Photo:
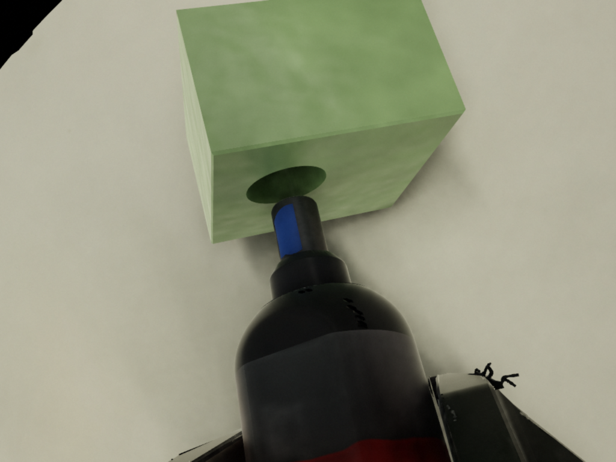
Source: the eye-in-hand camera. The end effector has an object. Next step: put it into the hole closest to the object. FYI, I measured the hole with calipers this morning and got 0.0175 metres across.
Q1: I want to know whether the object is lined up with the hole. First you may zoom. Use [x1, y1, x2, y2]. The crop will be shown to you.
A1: [130, 120, 470, 460]
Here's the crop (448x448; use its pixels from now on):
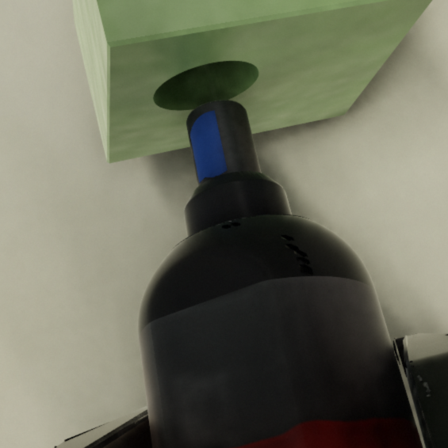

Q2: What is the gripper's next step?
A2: Swing the object's tail end 3 degrees right and 12 degrees to the far side, pivoting on its leading end. Shift the object 6.6 mm to the near side. Then slide it straight in.

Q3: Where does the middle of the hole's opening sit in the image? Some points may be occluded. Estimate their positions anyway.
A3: (206, 86)

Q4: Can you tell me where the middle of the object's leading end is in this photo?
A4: (216, 116)

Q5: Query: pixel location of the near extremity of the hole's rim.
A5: (200, 65)

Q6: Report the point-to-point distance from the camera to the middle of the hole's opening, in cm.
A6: 12.1 cm

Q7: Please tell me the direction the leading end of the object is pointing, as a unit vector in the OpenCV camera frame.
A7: [-0.19, -0.85, 0.49]

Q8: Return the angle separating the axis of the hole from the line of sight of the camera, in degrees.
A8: 68 degrees

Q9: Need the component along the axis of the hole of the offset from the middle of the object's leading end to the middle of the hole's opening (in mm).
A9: 2.9 mm

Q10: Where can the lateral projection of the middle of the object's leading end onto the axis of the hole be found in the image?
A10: (211, 103)

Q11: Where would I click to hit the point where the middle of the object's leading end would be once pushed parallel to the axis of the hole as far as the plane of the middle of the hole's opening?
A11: (211, 100)

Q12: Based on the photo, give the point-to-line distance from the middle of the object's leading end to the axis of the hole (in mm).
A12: 6.6 mm
